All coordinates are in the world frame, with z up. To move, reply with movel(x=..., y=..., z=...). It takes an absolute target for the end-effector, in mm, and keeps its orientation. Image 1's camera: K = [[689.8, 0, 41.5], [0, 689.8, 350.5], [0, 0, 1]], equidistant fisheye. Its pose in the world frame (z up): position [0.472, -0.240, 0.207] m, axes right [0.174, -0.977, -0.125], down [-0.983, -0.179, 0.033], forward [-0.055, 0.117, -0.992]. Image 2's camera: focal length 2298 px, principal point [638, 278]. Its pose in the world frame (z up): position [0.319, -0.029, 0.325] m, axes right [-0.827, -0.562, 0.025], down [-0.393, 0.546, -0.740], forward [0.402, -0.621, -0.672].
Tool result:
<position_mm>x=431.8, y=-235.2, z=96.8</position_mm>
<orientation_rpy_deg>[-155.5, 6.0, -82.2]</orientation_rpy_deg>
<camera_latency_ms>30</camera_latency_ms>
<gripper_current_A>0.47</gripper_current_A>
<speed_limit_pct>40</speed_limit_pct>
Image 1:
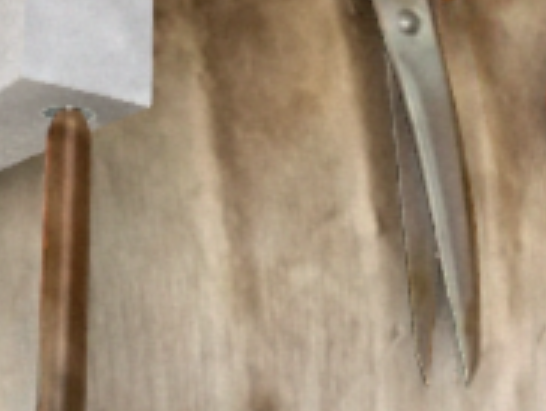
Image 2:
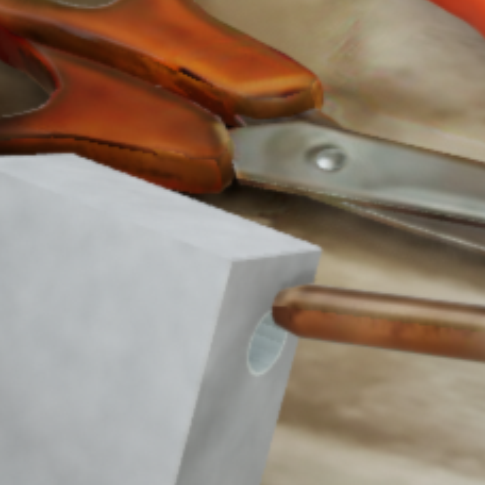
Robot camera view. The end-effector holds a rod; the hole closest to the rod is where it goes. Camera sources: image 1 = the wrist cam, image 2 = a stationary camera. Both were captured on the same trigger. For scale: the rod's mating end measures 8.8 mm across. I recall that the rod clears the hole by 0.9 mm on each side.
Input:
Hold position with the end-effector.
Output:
movel(x=431.8, y=-235.2, z=96.8)
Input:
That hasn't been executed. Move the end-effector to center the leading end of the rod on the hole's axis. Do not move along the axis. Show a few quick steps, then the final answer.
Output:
Now at x=431.8, y=-235.2, z=96.8
Move by x=-0.1, y=1.0, z=-7.7
x: 431.8 - 0.1 = 431.7
y: -235.2 + 1.0 = -234.2
z: 96.8 - 7.7 = 89.1
=> movel(x=431.7, y=-234.2, z=89.1)
